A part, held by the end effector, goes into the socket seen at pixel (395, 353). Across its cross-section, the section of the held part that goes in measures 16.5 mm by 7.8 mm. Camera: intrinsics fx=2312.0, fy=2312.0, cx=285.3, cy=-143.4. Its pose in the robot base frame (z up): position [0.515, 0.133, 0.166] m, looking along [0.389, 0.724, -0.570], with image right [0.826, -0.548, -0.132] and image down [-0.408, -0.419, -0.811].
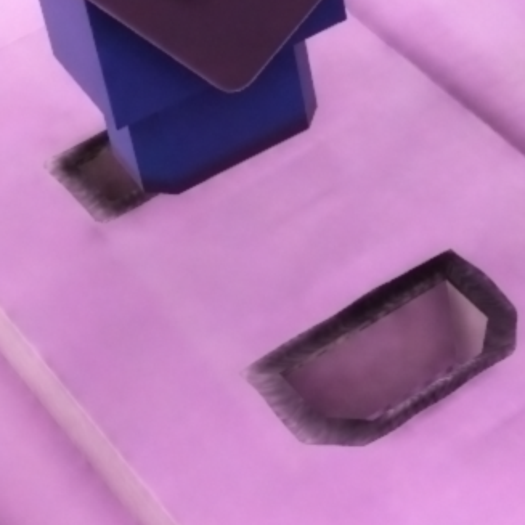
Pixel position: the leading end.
[221, 136]

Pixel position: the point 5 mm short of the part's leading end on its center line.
[211, 90]

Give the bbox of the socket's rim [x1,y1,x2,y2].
[282, 280, 487, 419]

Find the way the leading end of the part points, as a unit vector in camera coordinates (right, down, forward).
[0.15, 0.82, 0.56]

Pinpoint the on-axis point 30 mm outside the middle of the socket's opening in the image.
[355, 94]

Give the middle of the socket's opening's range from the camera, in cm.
20.6 cm

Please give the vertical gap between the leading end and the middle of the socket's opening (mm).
23.4 mm

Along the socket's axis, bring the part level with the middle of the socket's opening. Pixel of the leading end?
[260, 331]

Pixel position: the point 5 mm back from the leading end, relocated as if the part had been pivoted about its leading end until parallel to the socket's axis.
[212, 91]

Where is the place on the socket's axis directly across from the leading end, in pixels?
[365, 156]

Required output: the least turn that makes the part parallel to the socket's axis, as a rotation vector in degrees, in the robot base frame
[1, 0, 0]

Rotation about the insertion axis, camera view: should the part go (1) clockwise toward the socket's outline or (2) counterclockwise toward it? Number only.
2

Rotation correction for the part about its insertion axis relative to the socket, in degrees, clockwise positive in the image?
-3.6

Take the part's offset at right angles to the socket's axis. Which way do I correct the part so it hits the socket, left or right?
right

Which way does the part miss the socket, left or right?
left

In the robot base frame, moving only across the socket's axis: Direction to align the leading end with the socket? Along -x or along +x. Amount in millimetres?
+x, 7.6 mm

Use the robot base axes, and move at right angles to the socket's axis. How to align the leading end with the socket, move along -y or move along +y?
-y

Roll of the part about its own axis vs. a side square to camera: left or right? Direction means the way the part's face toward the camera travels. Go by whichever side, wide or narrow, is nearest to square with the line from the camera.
Right

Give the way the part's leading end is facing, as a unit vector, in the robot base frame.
[0.01, -0.02, -1.00]

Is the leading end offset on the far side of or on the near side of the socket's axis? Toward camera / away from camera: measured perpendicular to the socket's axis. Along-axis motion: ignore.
Far side

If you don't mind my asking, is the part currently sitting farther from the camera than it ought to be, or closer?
farther

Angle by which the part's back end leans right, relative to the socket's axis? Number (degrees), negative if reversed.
-0.8
